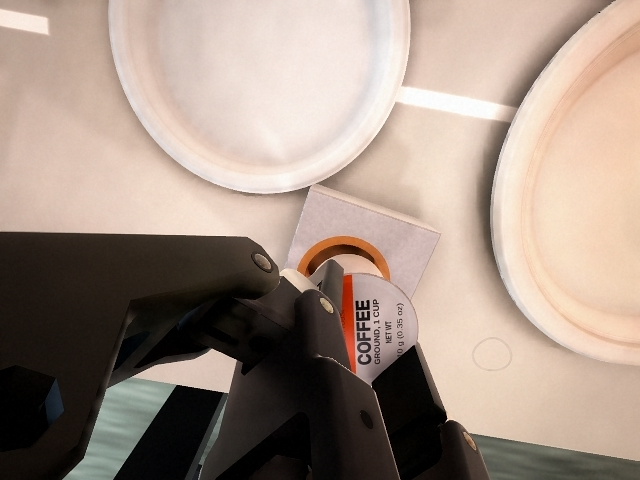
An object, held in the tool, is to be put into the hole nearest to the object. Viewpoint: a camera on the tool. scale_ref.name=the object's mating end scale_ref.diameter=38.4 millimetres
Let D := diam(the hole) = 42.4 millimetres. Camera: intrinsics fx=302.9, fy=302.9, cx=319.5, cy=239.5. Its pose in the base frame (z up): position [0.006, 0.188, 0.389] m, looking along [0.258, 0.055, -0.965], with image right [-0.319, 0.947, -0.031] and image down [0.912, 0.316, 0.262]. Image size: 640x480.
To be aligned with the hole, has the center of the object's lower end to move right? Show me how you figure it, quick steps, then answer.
Leading end at (346, 289), hole at (342, 281)
Gap along the axis ≈ 10.9 mm
Pushed straight in, it lands at (345, 281)
Its miss has a component of 3.2 px right
Scale that way ≈ 1.84 px/mm
Offset = 3.2 / 1.84 = 1.7 mm
Answer: no

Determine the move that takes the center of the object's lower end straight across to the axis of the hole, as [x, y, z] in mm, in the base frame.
[0.7, -1.6, 0.0]

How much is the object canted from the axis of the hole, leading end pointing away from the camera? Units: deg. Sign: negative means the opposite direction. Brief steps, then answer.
Leading end at (346, 289)
30 mm back along its center line: (352, 315)
If it were straight, that would be at (350, 320)
The difference has a component of 4.8 px closer to the camera
At about 2.17 px/mm, that's 4.8 / 2.17 = 2.2 mm
Its rear end leans asin(2.2 / 30) = 4° that way, so its leading end points farther from the camera
Answer: 4

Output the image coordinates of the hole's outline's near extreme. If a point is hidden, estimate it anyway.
(338, 244)

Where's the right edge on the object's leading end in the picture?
(384, 285)

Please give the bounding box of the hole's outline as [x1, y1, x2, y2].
[304, 244, 381, 316]

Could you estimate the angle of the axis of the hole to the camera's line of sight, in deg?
23°

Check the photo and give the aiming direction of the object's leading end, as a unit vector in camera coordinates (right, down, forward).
[0.02, -0.19, 0.98]

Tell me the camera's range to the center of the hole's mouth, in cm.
16.7 cm

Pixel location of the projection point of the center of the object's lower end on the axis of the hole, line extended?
(343, 290)
